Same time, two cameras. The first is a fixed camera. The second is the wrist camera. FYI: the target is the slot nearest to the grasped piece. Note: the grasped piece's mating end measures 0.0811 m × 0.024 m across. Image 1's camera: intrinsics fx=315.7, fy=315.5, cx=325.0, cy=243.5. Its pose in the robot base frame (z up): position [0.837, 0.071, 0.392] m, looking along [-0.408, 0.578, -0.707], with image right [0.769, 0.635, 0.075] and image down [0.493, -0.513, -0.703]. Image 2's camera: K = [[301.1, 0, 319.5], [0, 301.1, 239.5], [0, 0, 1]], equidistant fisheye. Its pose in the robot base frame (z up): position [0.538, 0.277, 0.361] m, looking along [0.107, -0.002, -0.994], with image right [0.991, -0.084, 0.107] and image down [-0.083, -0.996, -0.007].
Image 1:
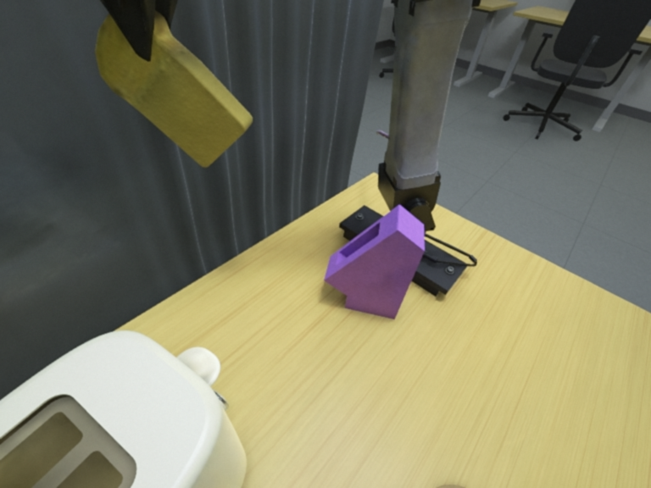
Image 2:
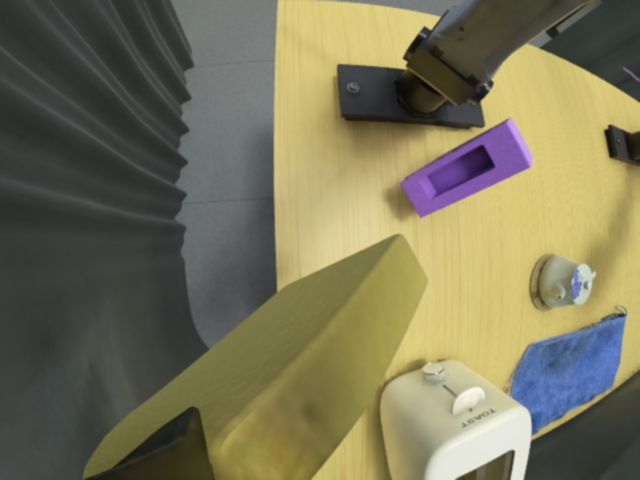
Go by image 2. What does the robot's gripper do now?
Swing the grasped piece's rear end 9° left and 7° down in the image, pivoting on its leading end. Shift the grasped piece 5.9 mm left and 4.3 mm down in the image. Then slide it straight in.
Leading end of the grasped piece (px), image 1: [229, 145]
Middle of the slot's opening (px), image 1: [356, 244]
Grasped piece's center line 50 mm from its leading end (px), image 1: [190, 108]
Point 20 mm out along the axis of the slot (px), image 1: [345, 235]
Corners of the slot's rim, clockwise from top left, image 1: [338, 252], [380, 221], [378, 235], [335, 265]
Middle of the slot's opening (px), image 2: [455, 173]
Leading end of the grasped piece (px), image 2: [348, 281]
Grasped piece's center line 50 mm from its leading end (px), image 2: [289, 347]
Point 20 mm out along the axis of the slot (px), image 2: [449, 179]
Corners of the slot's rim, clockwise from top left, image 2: [417, 179], [482, 143], [496, 167], [429, 200]
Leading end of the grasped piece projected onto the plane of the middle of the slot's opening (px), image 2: [461, 171]
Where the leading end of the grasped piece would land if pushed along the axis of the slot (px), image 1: [360, 242]
